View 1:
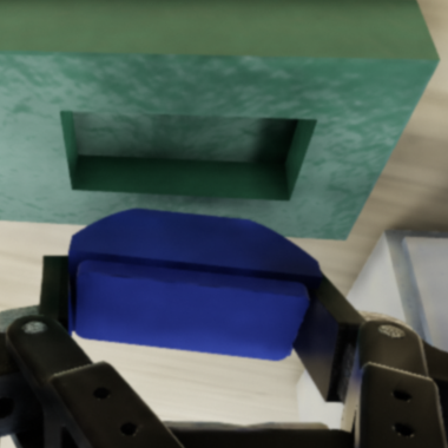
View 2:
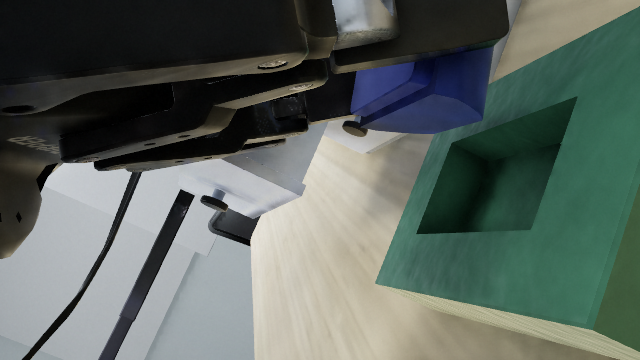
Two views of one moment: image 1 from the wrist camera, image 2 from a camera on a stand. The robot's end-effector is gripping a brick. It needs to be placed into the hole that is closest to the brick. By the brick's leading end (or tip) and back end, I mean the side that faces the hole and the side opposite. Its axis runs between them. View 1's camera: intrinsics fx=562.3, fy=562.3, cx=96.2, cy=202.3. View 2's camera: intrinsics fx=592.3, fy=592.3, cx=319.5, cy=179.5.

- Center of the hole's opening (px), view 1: (181, 158)
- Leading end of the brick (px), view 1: (184, 255)
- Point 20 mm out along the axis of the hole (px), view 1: (179, 217)
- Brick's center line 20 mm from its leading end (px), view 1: (185, 306)
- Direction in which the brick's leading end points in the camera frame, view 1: [0.10, -0.62, 0.78]
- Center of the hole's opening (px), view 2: (482, 177)
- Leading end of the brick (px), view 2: (464, 71)
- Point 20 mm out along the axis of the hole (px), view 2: (419, 145)
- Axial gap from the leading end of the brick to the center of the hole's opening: 0.0149 m
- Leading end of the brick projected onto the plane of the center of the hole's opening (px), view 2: (509, 95)
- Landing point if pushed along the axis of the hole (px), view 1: (184, 215)
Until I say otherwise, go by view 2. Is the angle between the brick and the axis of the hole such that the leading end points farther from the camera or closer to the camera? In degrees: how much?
Farther, 5°
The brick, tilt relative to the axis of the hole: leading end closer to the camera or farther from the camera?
Farther
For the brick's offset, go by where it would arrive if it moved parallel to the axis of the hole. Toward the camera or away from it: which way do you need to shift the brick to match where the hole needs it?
Toward
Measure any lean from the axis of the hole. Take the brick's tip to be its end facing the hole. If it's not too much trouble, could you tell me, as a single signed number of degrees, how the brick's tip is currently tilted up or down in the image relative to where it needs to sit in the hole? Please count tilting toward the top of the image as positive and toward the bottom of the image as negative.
+14°
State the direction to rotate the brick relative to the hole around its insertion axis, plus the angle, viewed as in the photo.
counterclockwise, 5°
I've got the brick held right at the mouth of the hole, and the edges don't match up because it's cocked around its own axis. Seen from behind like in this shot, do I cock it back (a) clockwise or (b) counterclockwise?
b
